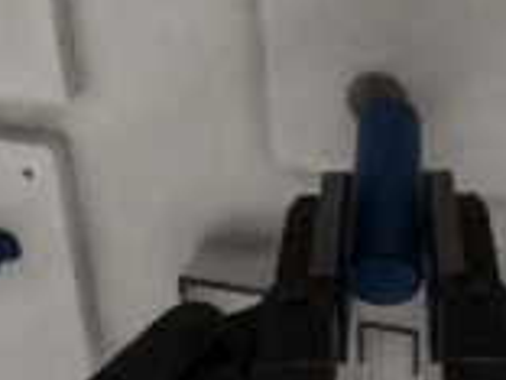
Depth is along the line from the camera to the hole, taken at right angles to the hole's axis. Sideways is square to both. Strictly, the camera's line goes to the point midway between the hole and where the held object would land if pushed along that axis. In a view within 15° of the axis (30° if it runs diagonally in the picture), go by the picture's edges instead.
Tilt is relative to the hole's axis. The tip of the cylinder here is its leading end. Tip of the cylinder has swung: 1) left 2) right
1
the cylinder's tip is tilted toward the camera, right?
yes
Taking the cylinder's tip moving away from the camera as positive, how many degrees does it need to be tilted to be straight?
4°
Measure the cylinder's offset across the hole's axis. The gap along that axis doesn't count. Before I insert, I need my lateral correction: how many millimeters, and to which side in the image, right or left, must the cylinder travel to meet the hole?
5.1 mm, left
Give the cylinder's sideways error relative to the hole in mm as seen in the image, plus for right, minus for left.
+5.1 mm
